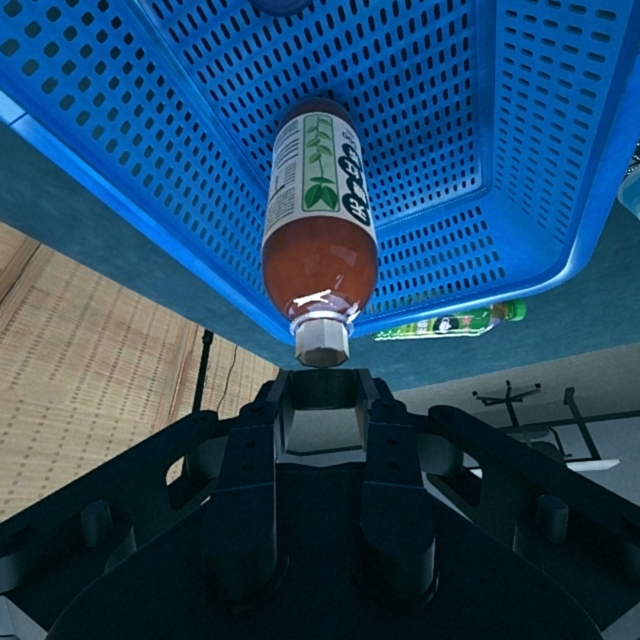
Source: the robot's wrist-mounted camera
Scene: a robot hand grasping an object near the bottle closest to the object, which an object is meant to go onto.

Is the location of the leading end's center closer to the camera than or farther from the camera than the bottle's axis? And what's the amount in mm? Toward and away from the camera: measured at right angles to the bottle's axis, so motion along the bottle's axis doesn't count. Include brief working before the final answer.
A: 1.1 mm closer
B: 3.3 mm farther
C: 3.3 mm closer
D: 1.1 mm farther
Leading end at (323,371), bottle at (322,358)
Gap along the axis ≈ 5.3 mm
Pushed straight on, it lands at (322,361)
Its miss has a component of 2.9 px farther from the camera
Scale that way ≈ 0.87 px/mm
Offset = 2.9 / 0.87 = 3.3 mm
Answer: B
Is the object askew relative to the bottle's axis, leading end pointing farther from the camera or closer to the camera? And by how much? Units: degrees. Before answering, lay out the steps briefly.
If it were straight, the object would be seen about 68° from end-on
It's seen about 85° from end-on
Its rear end leans 85 - 68 = 17° farther from the camera, so its leading end points closer to the camera
Answer: 17° closer
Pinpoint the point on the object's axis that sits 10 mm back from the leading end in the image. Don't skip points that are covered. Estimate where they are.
(323,393)
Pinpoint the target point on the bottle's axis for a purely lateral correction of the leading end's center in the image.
(322,368)
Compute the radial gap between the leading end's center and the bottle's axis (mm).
3.3
